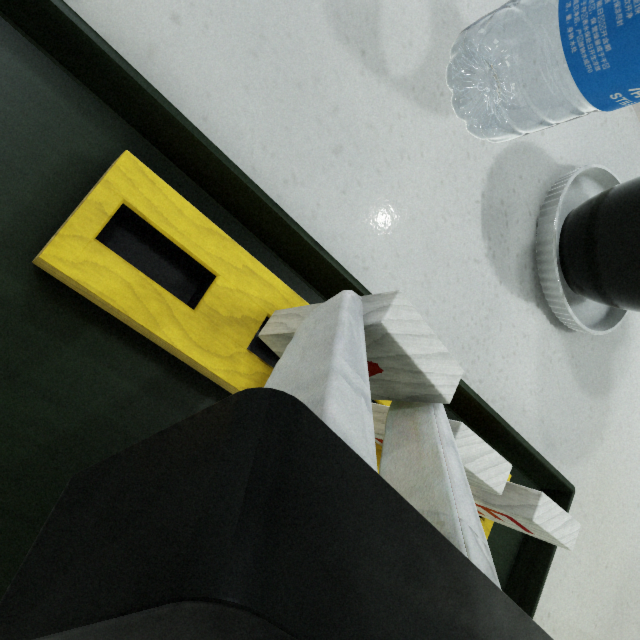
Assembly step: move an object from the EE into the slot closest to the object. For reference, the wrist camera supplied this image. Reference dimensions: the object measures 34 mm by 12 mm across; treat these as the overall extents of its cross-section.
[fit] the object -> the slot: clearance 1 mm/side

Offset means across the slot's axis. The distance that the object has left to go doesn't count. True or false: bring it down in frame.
True
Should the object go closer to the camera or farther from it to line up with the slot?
Farther
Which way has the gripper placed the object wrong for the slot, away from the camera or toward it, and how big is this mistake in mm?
Toward the camera, 2 mm.
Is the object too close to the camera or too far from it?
Too close
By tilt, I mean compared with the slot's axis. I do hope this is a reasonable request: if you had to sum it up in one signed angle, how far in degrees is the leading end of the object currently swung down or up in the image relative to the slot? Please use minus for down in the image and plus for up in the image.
-6°
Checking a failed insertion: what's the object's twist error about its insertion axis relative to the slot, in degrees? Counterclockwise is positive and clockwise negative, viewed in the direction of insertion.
-7°
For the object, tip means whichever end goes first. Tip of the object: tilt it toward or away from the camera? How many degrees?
Away, 4°
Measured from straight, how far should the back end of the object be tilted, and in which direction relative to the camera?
4°, toward the camera
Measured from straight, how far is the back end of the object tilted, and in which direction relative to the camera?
4°, away from the camera
